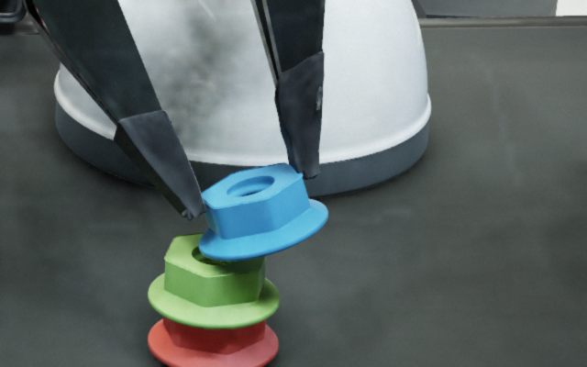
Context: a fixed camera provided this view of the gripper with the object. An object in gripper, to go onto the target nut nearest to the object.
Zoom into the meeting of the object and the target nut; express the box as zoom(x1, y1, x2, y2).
zoom(130, 17, 480, 367)
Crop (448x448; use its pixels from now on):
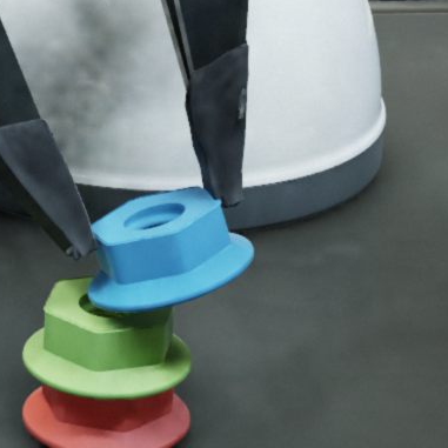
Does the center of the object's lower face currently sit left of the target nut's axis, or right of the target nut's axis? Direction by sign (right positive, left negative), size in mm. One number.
12.0
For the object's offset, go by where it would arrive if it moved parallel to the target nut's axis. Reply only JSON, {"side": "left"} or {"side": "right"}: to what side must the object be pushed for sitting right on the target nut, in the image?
{"side": "left"}
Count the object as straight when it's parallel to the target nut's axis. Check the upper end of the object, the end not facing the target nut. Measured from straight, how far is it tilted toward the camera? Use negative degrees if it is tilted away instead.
-4°
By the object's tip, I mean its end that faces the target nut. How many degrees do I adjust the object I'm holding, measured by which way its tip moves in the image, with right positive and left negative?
-19°
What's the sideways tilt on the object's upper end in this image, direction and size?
Left, 19°
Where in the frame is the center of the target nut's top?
[110, 302]
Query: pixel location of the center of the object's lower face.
[171, 275]
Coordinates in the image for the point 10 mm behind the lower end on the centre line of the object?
[158, 230]
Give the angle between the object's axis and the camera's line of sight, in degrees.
70 degrees
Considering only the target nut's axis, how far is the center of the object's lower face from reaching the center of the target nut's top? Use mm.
6.6 mm
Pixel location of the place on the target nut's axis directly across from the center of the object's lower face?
[111, 272]
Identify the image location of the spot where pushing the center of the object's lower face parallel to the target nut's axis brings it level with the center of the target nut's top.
[170, 305]
